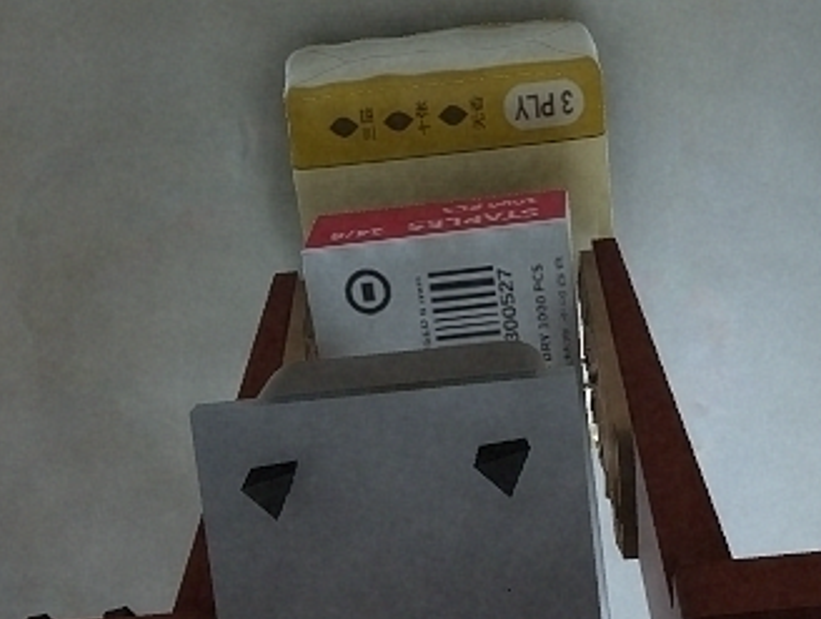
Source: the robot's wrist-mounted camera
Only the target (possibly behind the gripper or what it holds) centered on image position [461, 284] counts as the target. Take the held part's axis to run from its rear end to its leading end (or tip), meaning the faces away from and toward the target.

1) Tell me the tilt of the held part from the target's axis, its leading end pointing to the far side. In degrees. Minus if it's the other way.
+4
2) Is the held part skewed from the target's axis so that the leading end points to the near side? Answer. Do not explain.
no
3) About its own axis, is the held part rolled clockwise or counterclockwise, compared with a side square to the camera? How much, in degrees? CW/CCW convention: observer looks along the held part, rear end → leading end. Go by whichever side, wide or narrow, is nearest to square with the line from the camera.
6° counterclockwise
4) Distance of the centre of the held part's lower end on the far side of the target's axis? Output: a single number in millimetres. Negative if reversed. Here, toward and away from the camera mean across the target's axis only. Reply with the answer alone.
+10.6
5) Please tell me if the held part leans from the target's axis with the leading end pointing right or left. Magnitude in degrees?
1° right
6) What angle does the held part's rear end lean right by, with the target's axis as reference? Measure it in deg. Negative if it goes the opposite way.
-1
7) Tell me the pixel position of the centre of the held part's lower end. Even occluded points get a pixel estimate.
(465, 399)
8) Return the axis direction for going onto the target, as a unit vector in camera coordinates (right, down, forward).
[-0.01, -0.38, 0.92]
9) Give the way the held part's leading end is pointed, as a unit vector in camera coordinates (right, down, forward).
[0.01, -0.32, 0.95]
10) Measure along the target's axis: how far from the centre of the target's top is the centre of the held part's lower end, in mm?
18.8 mm
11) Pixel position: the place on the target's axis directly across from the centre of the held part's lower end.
(463, 342)
